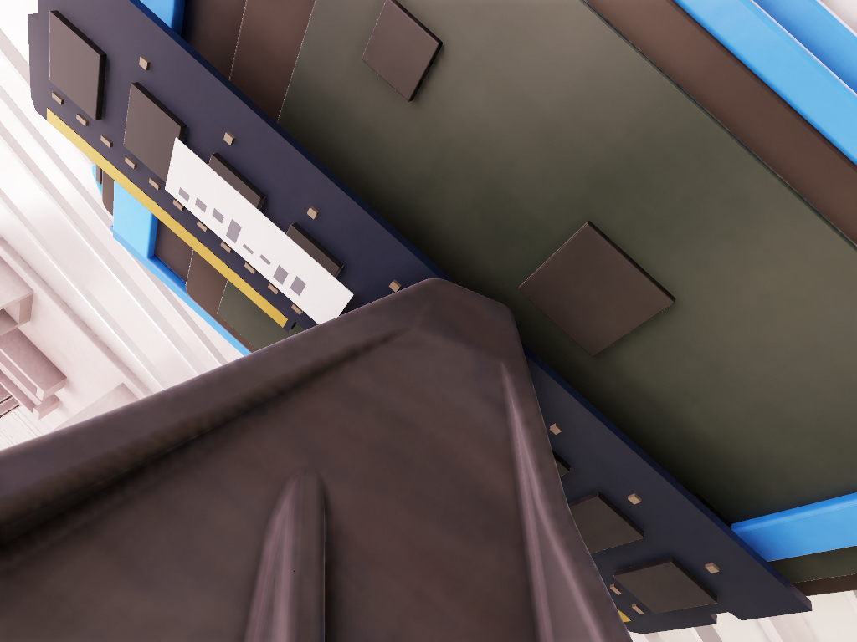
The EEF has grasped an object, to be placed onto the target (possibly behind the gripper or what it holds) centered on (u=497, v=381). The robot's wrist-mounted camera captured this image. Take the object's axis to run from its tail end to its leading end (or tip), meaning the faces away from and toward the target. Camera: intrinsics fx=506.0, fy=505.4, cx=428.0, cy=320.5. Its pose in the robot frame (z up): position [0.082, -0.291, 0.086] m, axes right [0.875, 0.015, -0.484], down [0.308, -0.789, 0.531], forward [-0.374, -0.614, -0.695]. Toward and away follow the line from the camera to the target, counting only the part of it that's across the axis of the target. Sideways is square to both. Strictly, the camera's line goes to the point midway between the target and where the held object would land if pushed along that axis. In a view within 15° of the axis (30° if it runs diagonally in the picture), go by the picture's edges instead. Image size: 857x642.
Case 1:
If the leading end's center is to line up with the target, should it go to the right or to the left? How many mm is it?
right, 18.8 mm
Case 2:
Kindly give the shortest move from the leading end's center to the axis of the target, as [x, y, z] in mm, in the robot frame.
[15.9, -10.2, 0.0]
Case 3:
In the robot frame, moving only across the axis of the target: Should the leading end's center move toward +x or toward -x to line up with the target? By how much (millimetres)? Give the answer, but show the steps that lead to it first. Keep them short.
Move to the right ≈ 18.8 mm, along [0.90, -0.44, 0.00]
Move further from the camera ≈ 2.1 mm, along [-0.44, -0.90, 0.00]
x: 18.8 × 0.9 + 2.1 × -0.44 = 16.0 mm
=> +x, 16.0 mm
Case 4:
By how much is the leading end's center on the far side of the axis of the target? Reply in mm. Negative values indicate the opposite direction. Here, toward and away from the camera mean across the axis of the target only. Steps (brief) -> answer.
Leading end at (388, 322), target at (497, 381)
Gap along the axis ≈ 6.8 mm
Pushed straight on, it lands at (411, 300)
Its miss has a component of 9.3 px nearer to the camera
Scale that way ≈ 4.37 px/mm
Offset = 9.3 / 4.37 = 2.1 mm
=> -2.1
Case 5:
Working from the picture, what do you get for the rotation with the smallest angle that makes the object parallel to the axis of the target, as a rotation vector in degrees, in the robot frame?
[2, -3, 0]
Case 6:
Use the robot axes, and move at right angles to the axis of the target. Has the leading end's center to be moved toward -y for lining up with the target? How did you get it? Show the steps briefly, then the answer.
Move to the right ≈ 18.8 mm, along [0.90, -0.44, 0.00]
Move further from the camera ≈ 2.1 mm, along [-0.44, -0.90, 0.00]
y: 18.8 × -0.44 + 2.1 × -0.9 = -10.2 mm
=> yes
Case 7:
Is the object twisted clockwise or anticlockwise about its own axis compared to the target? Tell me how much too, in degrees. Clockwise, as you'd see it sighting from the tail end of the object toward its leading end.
clockwise, 1°
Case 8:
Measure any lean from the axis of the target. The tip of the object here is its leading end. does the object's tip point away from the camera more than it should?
yes
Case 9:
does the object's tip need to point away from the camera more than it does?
no
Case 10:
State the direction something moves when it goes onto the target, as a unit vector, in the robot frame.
[0.00, 0.00, -1.00]
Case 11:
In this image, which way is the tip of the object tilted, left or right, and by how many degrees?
Left, 2 degrees
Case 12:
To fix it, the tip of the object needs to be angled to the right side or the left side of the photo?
It needs to be angled to the right side.
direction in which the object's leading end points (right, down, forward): [0.43, -0.53, 0.73]
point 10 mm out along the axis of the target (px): (470, 423)
